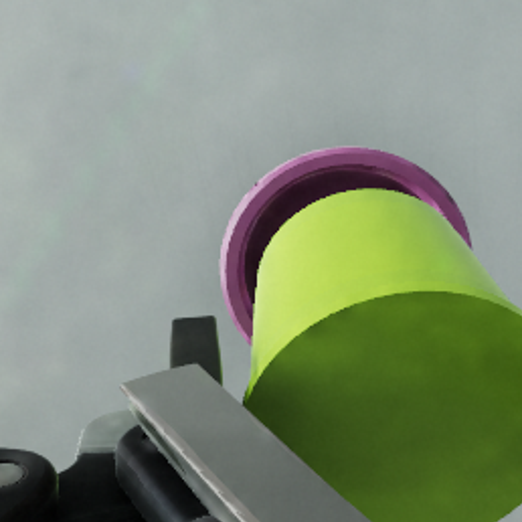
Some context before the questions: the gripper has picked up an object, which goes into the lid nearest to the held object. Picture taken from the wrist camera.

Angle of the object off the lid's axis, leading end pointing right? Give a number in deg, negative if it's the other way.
-1
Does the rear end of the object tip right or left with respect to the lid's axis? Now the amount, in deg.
1° right
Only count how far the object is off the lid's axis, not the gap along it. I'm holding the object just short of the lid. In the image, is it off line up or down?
up
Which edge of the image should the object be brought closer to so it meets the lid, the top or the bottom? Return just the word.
bottom
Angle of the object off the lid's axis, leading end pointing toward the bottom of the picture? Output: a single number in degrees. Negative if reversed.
-17
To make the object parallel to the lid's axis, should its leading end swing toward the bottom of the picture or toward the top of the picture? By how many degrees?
17° down
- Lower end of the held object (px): [360, 276]
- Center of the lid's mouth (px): [348, 268]
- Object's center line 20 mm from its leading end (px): [382, 332]
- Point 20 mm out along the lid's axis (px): [367, 286]
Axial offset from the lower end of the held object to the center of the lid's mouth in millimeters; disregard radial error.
Can't tell exactly when looking along the axis: about 15 to 36 mm. A side view would help.
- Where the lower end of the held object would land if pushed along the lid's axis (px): [342, 260]
